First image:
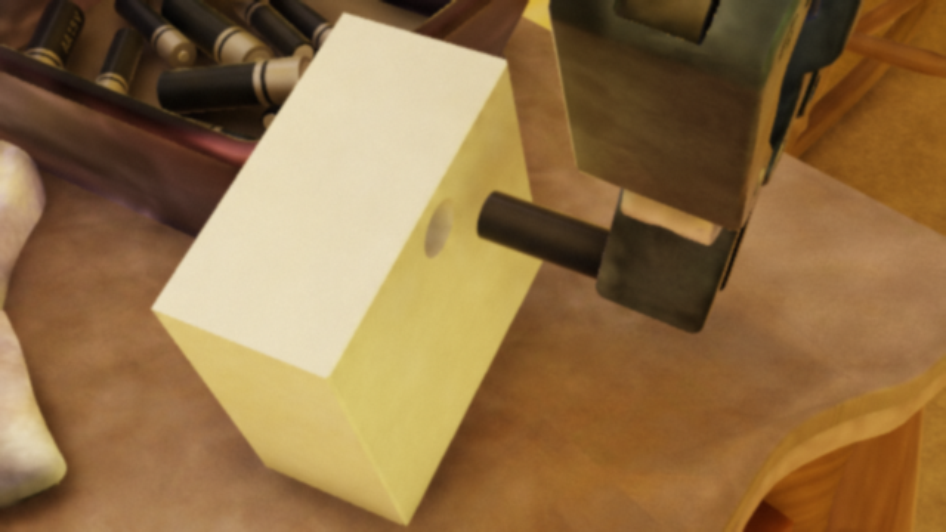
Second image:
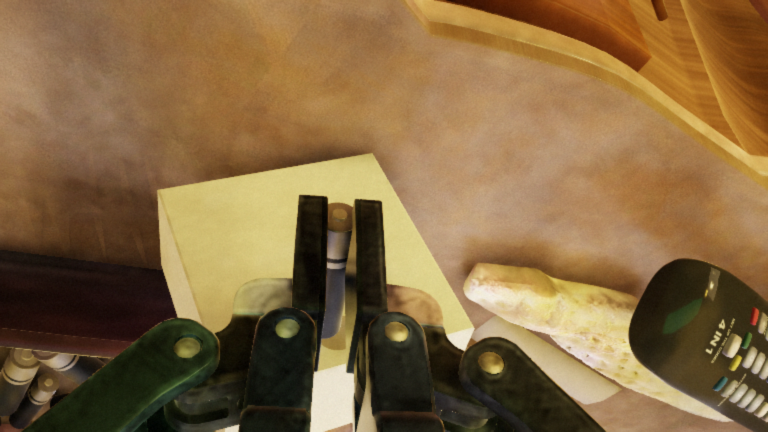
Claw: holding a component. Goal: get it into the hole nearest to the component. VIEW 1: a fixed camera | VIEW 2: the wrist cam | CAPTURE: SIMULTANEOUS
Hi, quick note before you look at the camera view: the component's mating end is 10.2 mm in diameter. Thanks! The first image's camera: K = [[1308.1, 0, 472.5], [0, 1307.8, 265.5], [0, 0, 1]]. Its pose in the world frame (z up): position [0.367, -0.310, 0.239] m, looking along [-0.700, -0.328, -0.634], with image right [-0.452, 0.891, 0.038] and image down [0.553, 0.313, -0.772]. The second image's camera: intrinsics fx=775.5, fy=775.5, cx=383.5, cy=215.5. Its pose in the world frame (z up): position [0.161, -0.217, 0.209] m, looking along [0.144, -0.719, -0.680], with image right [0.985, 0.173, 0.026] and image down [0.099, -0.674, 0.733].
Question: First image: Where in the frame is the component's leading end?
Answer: x=486, y=213
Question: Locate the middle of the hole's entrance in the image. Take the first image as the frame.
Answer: x=439, y=228
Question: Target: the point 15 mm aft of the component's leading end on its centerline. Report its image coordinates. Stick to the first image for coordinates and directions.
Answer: x=555, y=237
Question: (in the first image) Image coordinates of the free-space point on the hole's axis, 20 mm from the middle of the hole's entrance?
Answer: x=530, y=259
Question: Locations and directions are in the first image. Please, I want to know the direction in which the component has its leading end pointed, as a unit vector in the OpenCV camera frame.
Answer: [-0.90, -0.33, 0.29]
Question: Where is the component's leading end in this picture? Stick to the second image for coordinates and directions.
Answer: x=322, y=325
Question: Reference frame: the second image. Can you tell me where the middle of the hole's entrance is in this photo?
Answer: x=336, y=331
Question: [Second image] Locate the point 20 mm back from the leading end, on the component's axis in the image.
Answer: x=329, y=279
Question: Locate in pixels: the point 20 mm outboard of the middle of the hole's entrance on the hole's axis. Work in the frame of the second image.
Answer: x=345, y=290
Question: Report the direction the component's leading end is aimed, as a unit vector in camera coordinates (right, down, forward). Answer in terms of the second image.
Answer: [-0.15, 0.70, 0.70]
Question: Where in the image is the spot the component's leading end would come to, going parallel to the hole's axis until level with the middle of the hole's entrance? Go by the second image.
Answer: x=319, y=340
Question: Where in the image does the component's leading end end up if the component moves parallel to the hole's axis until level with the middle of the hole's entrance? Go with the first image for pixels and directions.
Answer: x=451, y=201
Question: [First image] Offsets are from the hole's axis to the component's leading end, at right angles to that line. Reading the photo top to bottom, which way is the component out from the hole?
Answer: Toward the top
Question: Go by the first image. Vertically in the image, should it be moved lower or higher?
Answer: Lower
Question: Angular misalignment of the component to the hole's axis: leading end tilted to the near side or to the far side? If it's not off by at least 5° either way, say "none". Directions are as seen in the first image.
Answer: none
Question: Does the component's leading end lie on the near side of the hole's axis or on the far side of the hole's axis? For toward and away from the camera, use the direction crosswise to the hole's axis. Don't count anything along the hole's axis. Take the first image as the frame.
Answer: Far side
